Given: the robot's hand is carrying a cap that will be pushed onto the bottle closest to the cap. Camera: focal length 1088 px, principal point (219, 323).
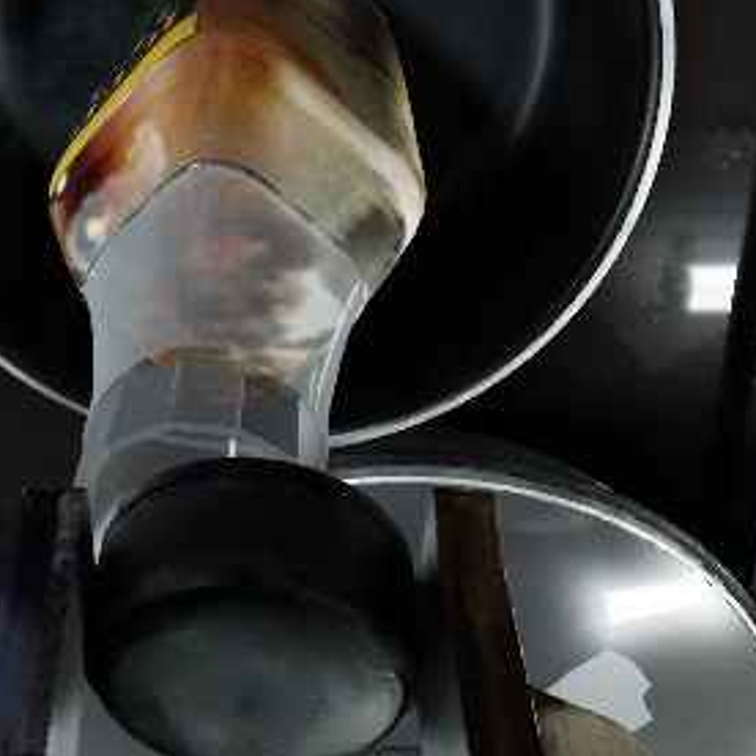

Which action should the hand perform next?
Tilt the cap's tail end 4 degrees towards the camera, pivoting on its leading end. Move the cap 8.1 mm left. Then slide it straight on.
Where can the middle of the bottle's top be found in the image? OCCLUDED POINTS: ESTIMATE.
(198, 524)
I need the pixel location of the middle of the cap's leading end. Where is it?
(257, 559)
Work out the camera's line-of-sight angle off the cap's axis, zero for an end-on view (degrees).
48
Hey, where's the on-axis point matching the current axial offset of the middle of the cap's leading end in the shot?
(194, 556)
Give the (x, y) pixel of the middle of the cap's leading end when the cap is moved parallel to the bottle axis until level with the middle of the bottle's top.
(259, 527)
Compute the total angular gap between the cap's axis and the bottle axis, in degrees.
4
